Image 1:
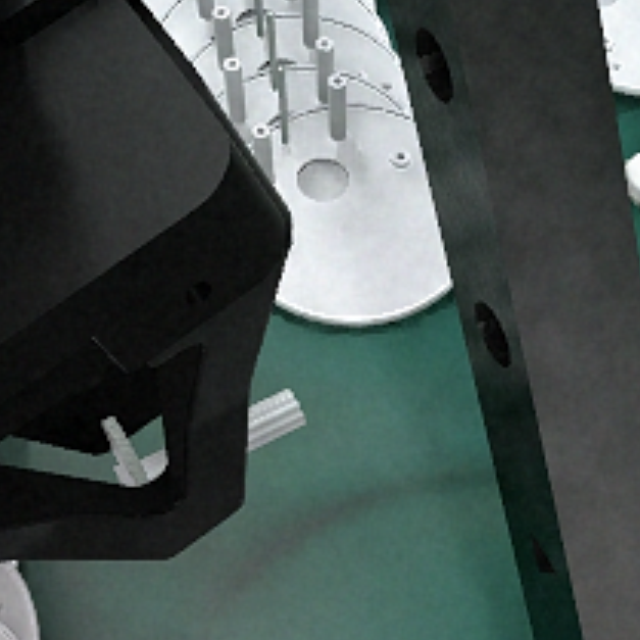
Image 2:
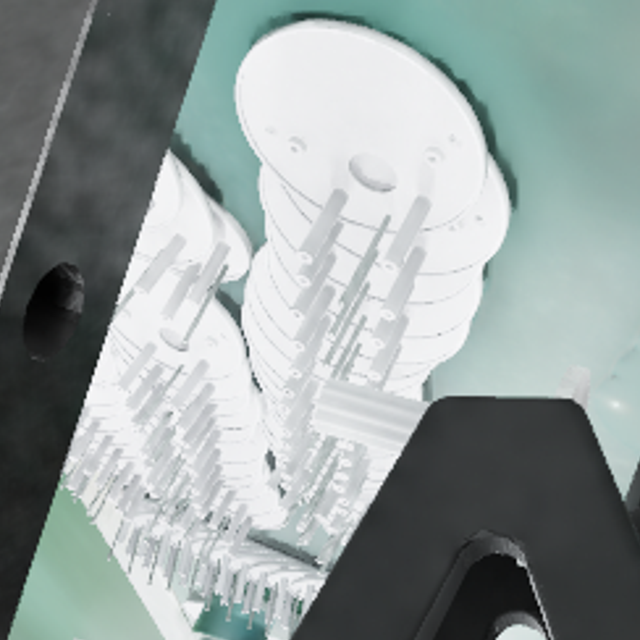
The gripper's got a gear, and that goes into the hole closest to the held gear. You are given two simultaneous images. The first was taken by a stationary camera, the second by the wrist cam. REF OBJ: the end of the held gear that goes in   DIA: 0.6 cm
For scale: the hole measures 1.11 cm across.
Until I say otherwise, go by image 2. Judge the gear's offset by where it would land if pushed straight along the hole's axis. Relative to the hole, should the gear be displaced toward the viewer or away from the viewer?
Toward the viewer
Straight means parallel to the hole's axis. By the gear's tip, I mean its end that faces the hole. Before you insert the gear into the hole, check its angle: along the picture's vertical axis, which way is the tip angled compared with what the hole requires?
Down
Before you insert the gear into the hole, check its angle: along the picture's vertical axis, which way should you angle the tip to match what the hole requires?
Up
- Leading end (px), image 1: (296, 406)
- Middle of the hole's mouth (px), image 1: (492, 334)
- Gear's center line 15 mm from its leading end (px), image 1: (204, 451)
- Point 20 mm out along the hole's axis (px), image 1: (376, 384)
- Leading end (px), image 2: (325, 404)
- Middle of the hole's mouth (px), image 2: (54, 312)
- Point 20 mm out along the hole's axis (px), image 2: (214, 366)
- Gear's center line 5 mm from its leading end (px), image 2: (368, 416)
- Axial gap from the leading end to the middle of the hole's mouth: 31.9 mm
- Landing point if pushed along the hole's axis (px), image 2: (68, 316)
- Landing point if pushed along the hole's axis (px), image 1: (483, 325)
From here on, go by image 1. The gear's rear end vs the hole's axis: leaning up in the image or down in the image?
Down
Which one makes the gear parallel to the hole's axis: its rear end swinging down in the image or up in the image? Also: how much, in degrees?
2.8° up
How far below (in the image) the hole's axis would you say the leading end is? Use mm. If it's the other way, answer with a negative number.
-1.8
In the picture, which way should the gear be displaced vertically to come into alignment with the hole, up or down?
Down
